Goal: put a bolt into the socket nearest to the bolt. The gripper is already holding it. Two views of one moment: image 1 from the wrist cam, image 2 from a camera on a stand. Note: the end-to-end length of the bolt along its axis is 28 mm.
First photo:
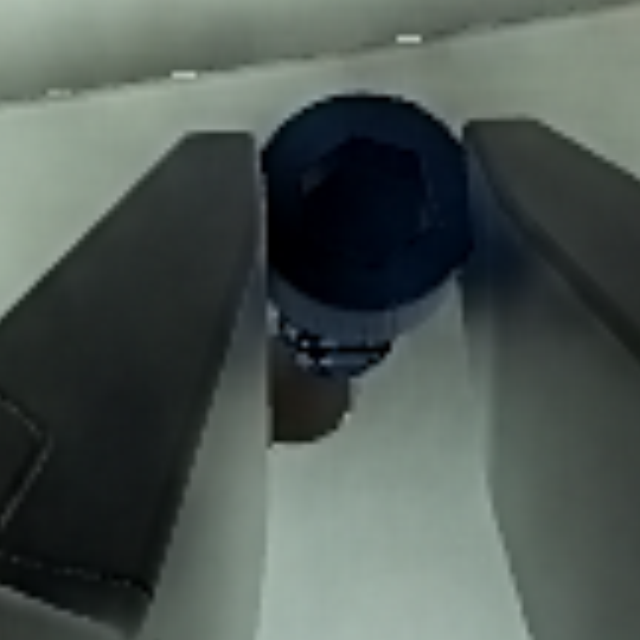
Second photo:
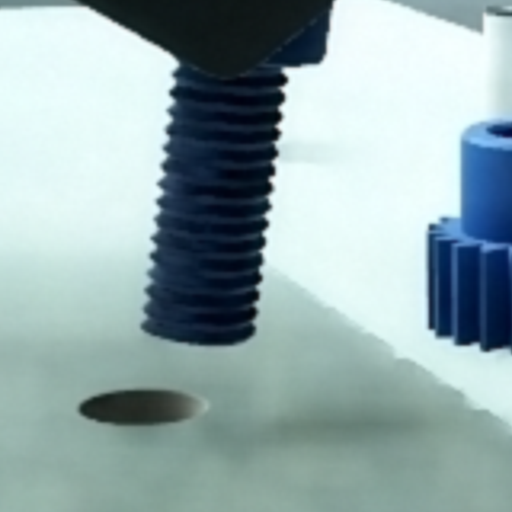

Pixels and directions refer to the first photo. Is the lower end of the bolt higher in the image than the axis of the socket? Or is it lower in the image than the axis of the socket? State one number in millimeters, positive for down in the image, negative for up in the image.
-3.6

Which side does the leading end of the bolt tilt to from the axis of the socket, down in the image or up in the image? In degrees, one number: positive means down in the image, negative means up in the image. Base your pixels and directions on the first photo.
8.1

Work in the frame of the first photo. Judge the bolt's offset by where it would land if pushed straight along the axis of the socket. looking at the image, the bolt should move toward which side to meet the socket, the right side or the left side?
the left side

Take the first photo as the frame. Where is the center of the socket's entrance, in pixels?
(294, 379)

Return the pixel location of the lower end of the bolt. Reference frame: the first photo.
(338, 320)

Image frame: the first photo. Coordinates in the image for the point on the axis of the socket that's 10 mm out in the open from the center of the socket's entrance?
(295, 369)

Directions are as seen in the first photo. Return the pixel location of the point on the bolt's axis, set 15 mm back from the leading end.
(351, 263)

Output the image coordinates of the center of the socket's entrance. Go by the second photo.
(143, 405)

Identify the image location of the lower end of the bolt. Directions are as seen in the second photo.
(197, 331)

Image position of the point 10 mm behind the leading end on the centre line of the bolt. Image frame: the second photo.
(214, 194)

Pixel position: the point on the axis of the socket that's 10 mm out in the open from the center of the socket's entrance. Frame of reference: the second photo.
(139, 271)

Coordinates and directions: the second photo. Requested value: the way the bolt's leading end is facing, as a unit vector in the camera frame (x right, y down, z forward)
[-0.17, 0.95, 0.26]

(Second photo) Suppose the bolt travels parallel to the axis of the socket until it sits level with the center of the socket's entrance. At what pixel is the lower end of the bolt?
(199, 413)

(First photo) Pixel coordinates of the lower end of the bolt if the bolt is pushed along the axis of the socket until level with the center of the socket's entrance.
(336, 327)

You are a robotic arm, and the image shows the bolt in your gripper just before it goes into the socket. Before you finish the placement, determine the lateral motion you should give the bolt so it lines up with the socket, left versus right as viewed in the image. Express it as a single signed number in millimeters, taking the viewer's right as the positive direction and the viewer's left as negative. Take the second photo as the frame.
-4.0 mm

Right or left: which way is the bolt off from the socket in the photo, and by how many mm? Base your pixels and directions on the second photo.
Right, 4.0 mm
